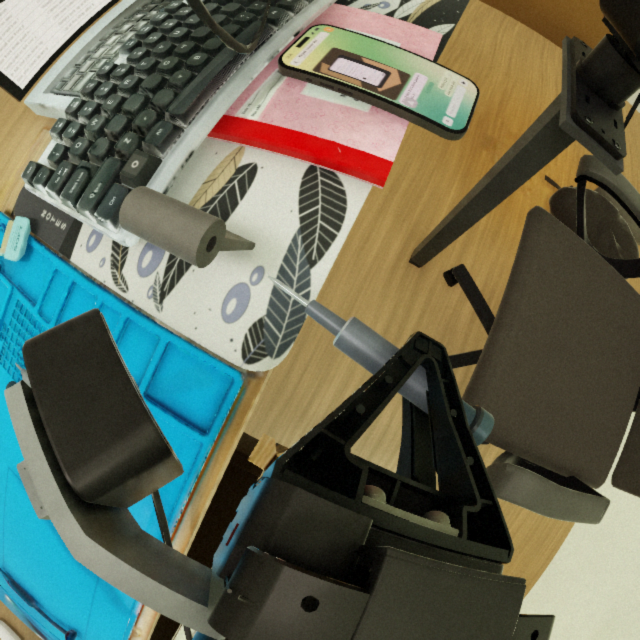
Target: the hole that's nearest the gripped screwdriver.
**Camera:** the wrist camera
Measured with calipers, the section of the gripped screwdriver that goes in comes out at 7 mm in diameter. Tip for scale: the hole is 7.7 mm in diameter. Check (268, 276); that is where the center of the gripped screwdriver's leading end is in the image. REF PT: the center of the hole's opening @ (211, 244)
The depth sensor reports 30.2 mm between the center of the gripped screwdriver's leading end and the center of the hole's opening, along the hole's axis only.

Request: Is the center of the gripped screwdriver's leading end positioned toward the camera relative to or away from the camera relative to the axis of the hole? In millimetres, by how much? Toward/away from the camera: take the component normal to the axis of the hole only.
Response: 3.5 mm toward
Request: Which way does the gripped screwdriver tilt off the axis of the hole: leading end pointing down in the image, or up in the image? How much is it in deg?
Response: 9° up
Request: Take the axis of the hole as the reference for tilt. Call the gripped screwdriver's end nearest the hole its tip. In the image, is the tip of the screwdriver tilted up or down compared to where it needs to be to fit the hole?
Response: up
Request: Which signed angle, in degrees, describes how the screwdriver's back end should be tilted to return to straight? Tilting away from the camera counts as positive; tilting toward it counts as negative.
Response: +7°
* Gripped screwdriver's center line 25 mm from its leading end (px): (318, 312)
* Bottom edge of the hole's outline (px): (207, 252)
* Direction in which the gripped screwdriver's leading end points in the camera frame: [-0.80, -0.58, 0.13]
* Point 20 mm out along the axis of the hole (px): (250, 263)
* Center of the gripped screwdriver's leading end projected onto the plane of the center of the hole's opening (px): (206, 246)
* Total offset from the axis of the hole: 3.9 mm
